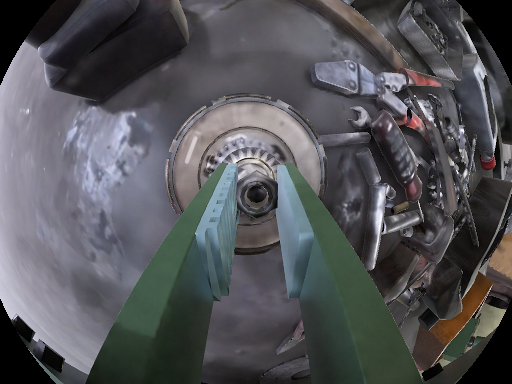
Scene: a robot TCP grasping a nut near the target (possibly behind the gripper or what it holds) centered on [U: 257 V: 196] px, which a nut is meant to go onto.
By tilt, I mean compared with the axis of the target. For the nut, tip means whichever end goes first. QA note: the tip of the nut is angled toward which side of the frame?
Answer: Right
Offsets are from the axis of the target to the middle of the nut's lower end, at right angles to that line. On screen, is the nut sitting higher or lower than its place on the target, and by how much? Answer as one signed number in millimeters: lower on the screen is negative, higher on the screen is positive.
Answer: +2 mm
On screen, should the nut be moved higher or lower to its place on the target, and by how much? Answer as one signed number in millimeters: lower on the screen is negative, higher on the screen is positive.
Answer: -2 mm
